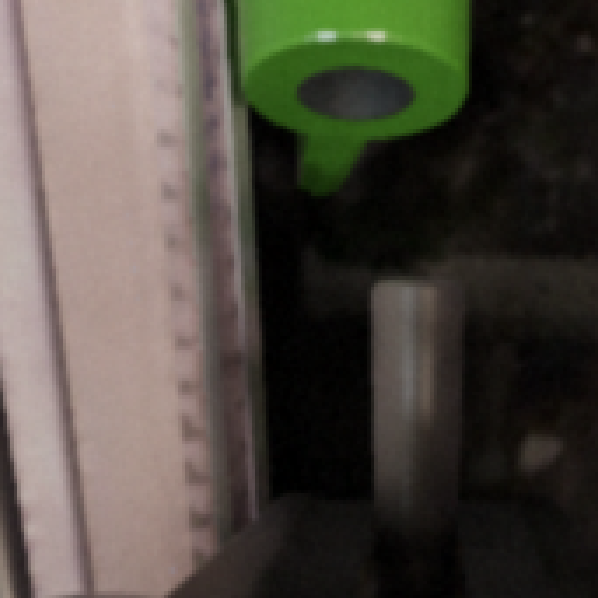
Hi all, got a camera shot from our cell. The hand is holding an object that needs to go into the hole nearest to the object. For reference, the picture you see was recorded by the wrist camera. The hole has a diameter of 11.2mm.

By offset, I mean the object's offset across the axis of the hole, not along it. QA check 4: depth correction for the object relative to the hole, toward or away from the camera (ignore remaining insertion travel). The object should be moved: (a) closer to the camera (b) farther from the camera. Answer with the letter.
b
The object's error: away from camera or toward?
Toward the camera.
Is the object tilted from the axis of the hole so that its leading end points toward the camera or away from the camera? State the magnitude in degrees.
Toward, 7°
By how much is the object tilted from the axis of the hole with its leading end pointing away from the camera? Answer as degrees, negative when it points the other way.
-7
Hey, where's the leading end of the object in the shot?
(418, 281)
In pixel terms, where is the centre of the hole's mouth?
(355, 95)
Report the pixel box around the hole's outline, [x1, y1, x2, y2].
[302, 70, 408, 118]
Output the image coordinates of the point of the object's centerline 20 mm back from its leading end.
(416, 472)
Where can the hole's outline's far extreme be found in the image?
(357, 118)
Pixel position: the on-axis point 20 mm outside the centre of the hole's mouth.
(359, 308)
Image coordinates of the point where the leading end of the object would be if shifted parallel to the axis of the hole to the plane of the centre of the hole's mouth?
(418, 88)
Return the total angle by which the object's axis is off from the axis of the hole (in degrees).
7°
